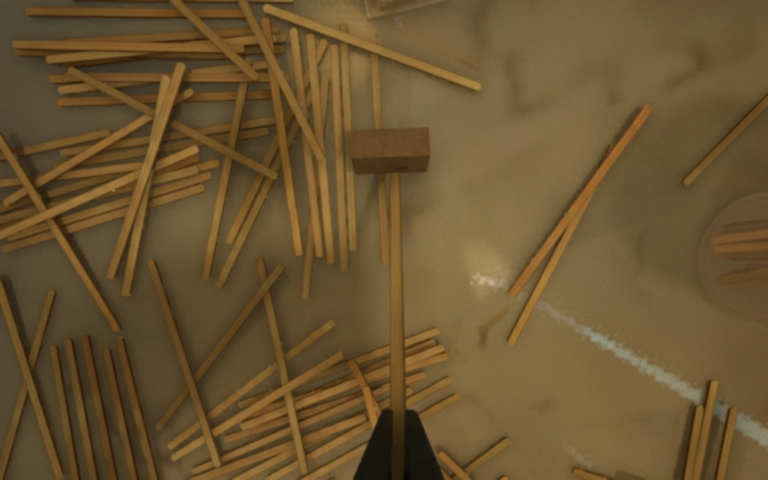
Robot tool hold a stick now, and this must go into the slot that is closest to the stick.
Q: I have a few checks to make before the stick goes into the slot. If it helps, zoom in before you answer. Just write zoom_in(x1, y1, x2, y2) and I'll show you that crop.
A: zoom_in(350, 150, 450, 250)
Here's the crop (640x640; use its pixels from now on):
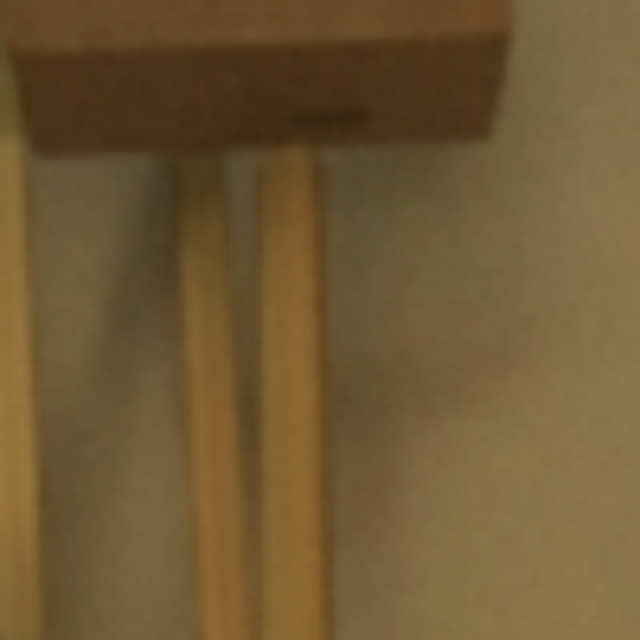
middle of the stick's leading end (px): (290, 151)
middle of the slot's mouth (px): (329, 118)
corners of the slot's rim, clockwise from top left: (291, 112), (368, 109), (367, 123), (291, 126)
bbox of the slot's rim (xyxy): [291, 109, 368, 126]
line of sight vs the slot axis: 64.7°
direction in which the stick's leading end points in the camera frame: [0.01, -0.78, 0.63]
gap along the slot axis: 2.7 mm
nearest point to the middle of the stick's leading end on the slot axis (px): (330, 149)
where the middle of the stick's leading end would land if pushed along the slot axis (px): (288, 121)
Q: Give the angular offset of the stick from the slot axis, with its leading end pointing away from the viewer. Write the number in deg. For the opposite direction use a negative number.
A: 25.0
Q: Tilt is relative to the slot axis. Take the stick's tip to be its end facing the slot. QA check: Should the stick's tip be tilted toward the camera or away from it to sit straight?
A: The tip should be tilted 25.0° toward the camera.
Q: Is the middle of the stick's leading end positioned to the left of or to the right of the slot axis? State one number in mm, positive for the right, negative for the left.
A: -3.3
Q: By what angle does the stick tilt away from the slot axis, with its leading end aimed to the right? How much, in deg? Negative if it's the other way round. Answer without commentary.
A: 0.7
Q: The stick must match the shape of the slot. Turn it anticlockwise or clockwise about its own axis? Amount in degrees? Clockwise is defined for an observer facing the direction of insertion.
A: Can't tell exactly from this view: somewhere between 49.0° clockwise and 0.0°. A closer look or another angle would help.
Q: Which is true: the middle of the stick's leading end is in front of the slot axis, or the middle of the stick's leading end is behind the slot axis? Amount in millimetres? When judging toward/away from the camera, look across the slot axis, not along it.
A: 0.1 mm behind
